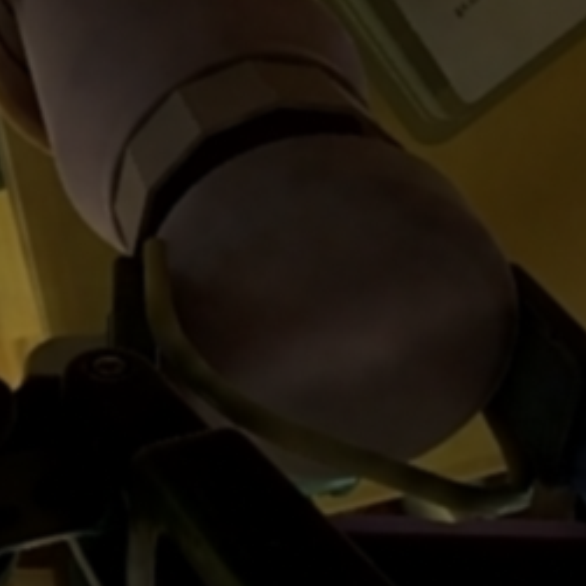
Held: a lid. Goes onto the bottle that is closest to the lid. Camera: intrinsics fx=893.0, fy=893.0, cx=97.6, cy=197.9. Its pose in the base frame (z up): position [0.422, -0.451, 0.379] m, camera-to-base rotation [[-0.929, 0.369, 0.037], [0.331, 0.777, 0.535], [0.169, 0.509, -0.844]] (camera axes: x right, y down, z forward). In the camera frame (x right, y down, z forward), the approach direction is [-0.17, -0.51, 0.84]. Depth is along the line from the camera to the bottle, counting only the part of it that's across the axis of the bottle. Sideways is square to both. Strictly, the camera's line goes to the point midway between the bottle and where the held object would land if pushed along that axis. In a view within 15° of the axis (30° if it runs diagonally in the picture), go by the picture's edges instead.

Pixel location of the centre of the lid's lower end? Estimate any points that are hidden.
[311, 286]
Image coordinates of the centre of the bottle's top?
[276, 233]
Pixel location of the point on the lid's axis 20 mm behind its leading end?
[334, 356]
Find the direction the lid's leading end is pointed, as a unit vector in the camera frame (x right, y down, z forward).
[0.03, -0.46, 0.89]
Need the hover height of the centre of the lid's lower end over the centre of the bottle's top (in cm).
0.81 cm
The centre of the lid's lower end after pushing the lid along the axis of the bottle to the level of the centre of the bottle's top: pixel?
[294, 260]
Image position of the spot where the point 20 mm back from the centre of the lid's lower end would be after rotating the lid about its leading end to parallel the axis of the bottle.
[357, 361]
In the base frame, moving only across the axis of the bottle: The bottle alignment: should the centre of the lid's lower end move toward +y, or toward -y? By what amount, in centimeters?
-y, 0.77 cm
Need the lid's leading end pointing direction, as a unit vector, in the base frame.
[-0.16, 0.13, -0.98]
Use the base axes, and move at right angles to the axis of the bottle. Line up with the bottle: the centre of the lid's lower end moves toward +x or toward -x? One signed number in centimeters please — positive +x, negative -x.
0.18
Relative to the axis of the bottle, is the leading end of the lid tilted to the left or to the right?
Right
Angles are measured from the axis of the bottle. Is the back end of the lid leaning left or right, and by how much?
Left, 8°
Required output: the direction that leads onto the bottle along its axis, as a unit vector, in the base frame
[0.00, 0.00, -1.00]
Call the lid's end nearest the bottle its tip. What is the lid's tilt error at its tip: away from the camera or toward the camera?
The tip is off by 9° away from the camera.
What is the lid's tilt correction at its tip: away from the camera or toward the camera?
The tip needs 9° toward the camera.
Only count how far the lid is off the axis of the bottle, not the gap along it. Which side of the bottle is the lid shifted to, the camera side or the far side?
The far side, 7.9 mm.
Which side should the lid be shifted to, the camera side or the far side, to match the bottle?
The camera side, 7.9 mm.
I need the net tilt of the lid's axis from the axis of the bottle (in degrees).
12 deg
